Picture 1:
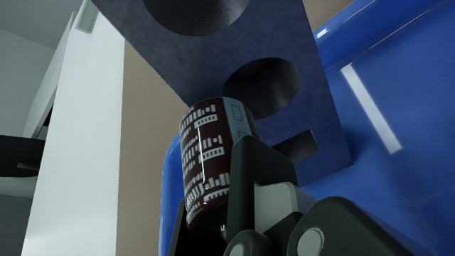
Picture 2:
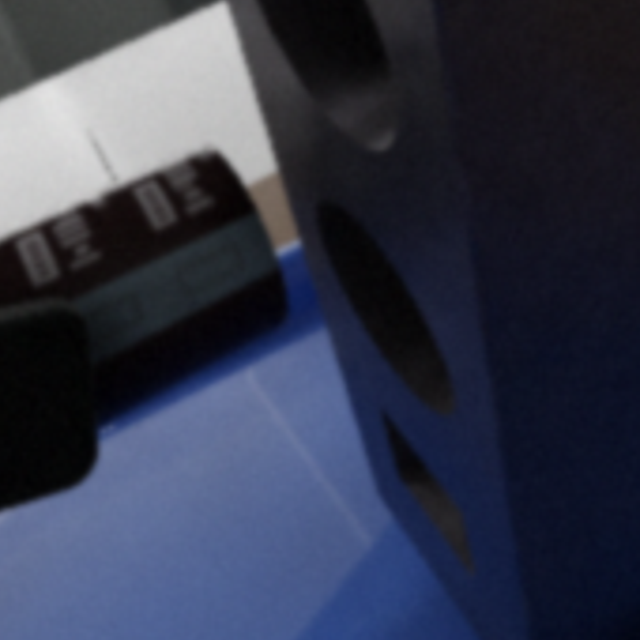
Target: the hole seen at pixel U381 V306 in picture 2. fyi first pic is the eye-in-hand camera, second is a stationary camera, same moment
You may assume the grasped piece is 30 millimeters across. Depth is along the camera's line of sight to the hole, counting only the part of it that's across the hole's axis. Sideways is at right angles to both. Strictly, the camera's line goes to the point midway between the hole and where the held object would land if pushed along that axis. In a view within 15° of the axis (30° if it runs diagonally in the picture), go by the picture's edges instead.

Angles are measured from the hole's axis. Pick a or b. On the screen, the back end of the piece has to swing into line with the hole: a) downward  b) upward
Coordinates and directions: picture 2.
a

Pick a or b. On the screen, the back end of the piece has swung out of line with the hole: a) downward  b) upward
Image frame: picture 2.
b

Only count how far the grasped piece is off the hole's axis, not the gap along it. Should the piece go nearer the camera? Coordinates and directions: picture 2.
Yes

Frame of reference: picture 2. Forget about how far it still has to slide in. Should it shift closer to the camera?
Yes

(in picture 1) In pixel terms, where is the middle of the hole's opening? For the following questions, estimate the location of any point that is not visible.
(260, 91)

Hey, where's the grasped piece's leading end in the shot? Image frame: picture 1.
(216, 124)

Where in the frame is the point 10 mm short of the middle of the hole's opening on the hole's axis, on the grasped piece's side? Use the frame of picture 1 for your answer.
(268, 107)

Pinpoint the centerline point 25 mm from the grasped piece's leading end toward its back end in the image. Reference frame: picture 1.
(226, 173)

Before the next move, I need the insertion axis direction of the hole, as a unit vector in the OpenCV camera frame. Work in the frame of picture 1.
[-0.22, -0.73, 0.64]

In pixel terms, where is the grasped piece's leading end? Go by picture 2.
(246, 232)

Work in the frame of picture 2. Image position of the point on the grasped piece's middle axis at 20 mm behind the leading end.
(115, 296)

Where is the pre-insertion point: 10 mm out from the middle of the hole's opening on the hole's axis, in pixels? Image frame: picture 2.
(321, 347)

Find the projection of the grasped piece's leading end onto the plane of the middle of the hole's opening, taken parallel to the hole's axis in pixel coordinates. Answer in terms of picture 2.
(301, 199)

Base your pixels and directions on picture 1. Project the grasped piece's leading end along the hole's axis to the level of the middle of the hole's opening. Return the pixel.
(211, 107)
